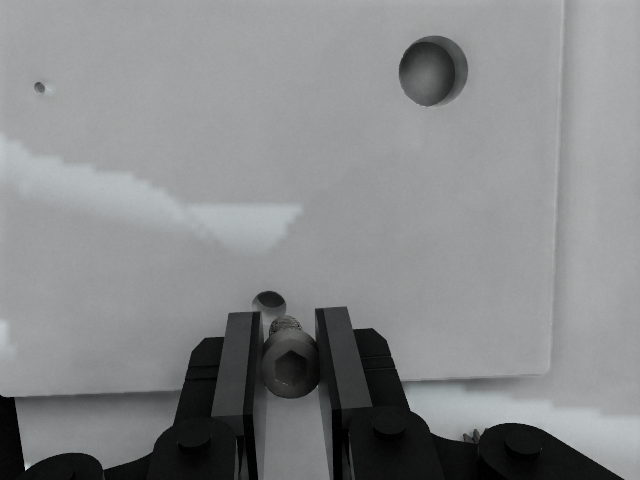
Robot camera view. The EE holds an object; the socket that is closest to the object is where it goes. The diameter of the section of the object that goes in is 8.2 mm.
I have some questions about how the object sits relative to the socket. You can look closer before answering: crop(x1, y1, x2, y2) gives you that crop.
crop(220, 280, 350, 410)
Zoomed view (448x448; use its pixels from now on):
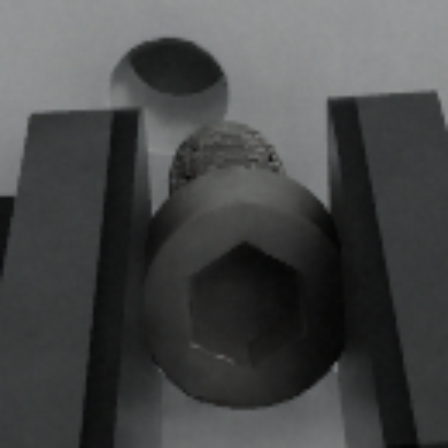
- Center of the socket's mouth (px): (167, 96)
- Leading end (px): (226, 177)
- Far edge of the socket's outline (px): (158, 151)
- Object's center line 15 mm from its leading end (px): (236, 240)
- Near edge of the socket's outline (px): (177, 40)
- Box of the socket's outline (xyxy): [108, 39, 226, 152]
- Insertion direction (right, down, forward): [-0.01, -0.21, 0.98]
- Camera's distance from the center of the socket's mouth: 16.7 cm
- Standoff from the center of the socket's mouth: 1.18 cm
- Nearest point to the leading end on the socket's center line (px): (156, 148)
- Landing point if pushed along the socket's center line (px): (233, 123)
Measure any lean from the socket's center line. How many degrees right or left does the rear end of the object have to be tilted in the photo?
4° left.
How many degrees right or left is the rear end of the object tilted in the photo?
4° right.
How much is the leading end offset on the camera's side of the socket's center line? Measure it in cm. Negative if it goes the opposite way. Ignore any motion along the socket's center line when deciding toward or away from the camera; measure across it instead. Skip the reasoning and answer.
-0.13
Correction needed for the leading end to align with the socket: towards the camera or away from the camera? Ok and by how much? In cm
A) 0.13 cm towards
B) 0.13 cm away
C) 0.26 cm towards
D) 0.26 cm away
A
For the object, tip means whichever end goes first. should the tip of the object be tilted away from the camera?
no
